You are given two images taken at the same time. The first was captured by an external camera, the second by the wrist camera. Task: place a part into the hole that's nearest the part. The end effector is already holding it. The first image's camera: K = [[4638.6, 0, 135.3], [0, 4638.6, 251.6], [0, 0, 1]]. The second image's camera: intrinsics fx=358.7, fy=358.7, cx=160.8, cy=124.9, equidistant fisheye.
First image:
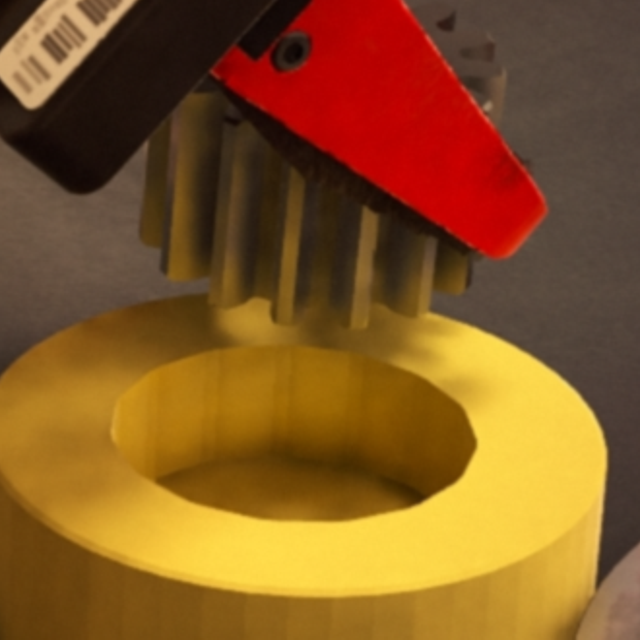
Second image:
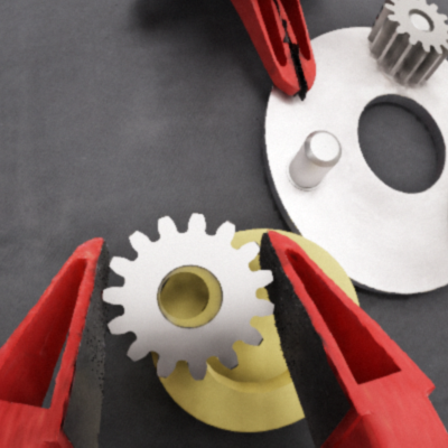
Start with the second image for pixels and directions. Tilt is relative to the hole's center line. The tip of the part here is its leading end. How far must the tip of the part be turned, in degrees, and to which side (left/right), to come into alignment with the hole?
4.7 degrees, right

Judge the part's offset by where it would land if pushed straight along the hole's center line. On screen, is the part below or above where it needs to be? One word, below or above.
above

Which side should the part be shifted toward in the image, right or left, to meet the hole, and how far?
Right, 25 mm
